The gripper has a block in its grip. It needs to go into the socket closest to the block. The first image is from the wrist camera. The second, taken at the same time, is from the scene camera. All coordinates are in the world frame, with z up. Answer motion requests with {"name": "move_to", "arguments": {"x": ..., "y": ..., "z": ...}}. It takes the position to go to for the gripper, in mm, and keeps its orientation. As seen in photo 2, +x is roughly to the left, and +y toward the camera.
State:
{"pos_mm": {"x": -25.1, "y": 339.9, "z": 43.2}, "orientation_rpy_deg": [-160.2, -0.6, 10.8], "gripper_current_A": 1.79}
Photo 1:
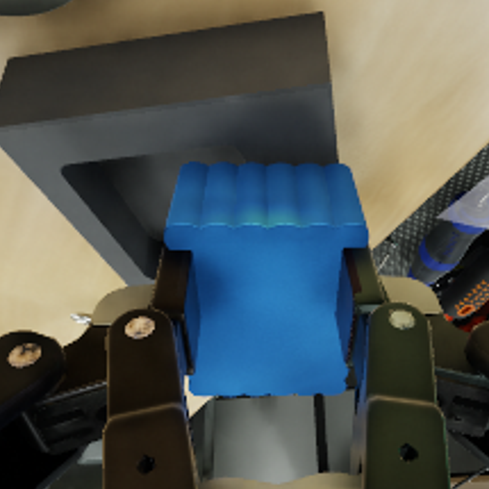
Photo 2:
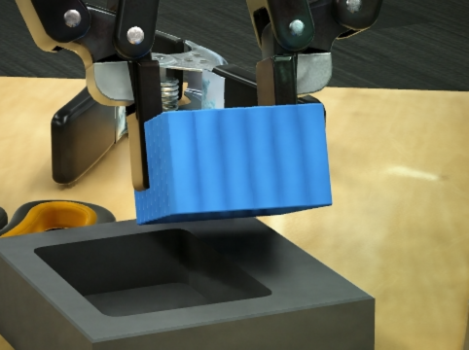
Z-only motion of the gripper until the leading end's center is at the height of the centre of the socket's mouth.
{"name": "move_to", "arguments": {"x": -25.1, "y": 339.9, "z": 29.8}}
